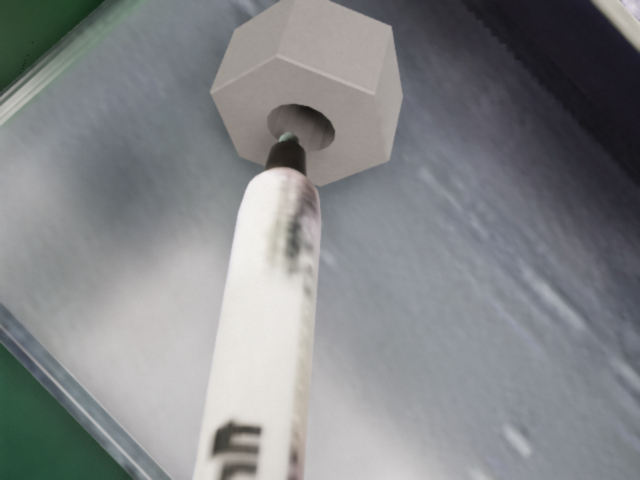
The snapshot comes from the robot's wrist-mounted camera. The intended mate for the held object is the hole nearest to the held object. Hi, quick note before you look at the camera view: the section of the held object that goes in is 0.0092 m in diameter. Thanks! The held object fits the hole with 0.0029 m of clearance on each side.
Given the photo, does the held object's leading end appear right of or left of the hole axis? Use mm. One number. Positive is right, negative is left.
-2
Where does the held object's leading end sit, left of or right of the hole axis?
left
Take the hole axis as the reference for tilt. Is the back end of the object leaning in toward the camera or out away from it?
toward
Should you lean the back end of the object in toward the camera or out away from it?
away
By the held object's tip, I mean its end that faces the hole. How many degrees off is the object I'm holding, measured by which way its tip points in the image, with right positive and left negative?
-7°
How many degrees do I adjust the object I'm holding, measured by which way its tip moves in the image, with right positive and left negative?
7°
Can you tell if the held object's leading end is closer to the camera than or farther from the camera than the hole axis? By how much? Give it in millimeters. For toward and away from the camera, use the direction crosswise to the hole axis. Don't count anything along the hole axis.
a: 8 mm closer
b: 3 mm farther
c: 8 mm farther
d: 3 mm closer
b
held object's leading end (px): [289, 135]
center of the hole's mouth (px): [300, 128]
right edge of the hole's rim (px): [334, 139]
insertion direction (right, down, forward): [0.21, -0.83, 0.52]
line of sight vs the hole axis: 51°
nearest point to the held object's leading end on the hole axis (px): [300, 130]
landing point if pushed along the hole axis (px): [290, 133]
